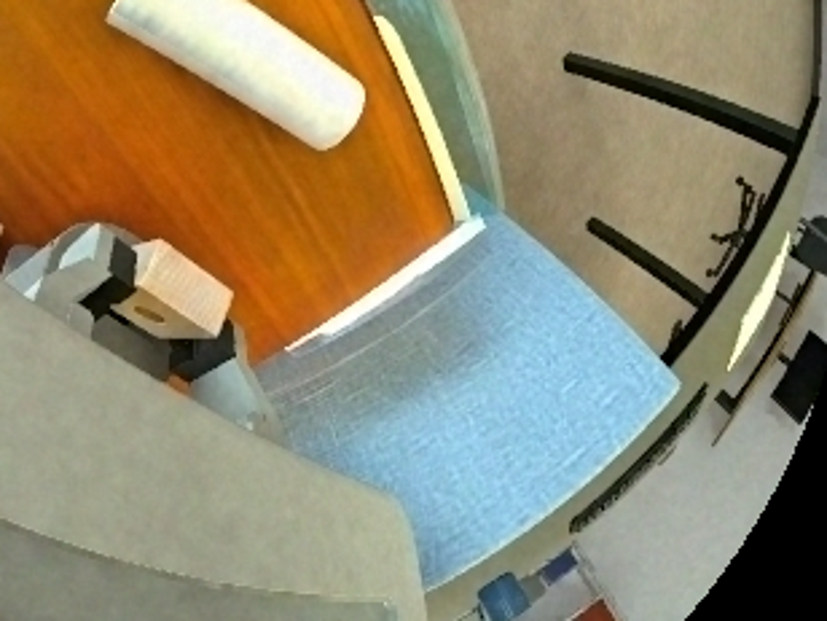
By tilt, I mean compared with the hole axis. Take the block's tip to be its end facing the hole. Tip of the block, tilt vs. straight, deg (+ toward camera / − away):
-17°

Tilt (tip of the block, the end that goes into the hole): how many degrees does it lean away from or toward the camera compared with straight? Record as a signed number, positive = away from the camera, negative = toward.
17°

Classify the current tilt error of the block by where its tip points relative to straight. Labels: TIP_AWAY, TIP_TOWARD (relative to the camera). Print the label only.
TIP_AWAY

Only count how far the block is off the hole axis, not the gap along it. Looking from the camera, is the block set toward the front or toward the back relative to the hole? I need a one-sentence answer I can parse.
It is set toward the front.

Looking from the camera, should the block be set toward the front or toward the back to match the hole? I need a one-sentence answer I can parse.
It should be set toward the back.

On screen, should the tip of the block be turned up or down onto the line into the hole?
down

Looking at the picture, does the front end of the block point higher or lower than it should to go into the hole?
higher
